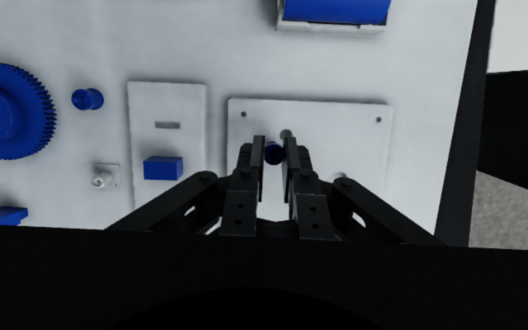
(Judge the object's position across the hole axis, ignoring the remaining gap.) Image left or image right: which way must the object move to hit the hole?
Image right
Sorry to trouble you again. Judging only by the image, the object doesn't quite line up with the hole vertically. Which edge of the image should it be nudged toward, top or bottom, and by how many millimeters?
Top, 7.2 mm
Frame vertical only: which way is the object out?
Toward the bottom
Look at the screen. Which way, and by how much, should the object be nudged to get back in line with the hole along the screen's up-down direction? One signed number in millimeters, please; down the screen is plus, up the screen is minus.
-7.2 mm
